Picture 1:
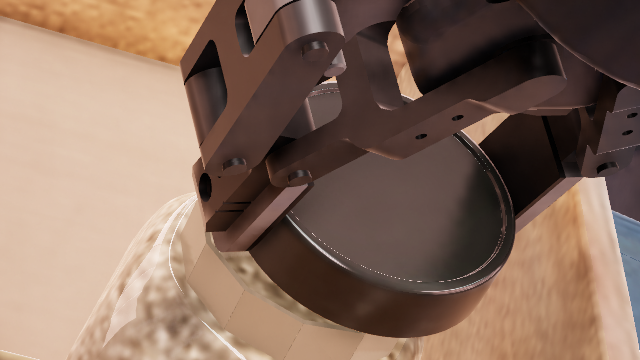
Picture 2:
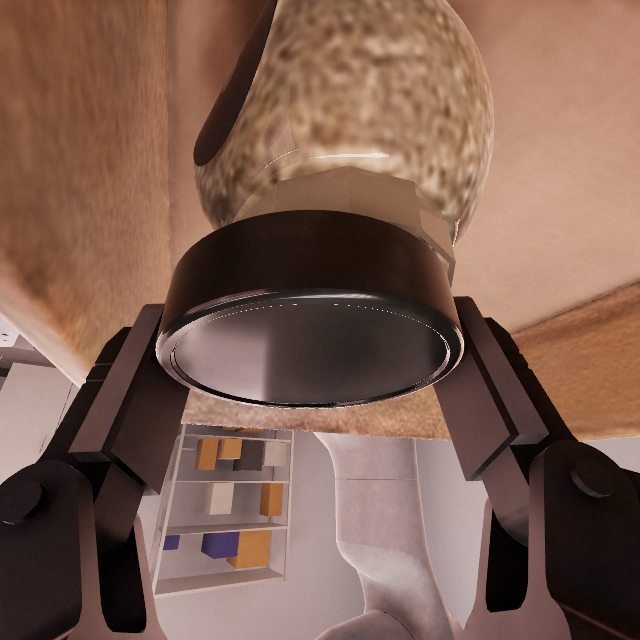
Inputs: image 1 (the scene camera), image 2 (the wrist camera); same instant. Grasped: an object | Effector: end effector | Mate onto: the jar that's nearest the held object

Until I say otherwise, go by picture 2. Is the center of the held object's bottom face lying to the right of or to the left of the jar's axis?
left

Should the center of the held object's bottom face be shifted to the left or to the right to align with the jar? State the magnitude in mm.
right, 8 mm

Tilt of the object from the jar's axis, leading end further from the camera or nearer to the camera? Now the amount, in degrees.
further, 3°

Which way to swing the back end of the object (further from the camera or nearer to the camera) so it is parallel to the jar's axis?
further

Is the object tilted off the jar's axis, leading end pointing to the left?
yes

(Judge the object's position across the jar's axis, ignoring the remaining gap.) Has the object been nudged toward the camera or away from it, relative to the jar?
Toward it
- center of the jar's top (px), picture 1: (315, 239)
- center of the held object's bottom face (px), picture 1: (360, 228)
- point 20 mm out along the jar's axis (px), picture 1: (348, 179)
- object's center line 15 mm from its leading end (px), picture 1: (385, 186)
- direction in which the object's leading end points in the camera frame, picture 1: [-0.36, 0.66, 0.65]
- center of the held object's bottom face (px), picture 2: (311, 310)
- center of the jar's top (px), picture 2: (341, 294)
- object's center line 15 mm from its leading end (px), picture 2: (312, 366)
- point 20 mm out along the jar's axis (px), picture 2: (342, 364)
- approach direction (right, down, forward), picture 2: [0.01, -0.90, 0.44]
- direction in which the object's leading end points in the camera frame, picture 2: [-0.02, -0.87, 0.49]
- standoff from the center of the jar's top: 7 mm
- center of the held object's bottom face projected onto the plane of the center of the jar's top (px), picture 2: (312, 287)
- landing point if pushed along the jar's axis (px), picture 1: (349, 249)
